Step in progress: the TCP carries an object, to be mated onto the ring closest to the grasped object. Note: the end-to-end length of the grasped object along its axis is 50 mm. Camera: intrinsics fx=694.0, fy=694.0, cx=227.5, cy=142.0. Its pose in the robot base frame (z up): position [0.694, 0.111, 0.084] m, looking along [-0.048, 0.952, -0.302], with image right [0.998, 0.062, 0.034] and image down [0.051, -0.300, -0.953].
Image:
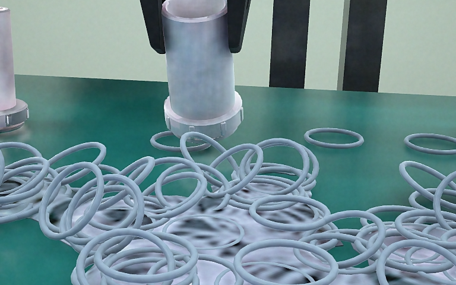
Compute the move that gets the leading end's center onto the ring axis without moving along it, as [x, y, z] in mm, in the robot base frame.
[-8.9, -0.9, 0.0]

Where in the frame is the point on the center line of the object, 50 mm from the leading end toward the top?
(195, 5)

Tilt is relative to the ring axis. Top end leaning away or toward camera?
toward

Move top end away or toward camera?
away

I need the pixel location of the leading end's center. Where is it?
(204, 124)

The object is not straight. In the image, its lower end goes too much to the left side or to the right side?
right

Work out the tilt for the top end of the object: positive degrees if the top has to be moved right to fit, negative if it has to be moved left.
+5.1°

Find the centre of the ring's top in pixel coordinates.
(181, 138)
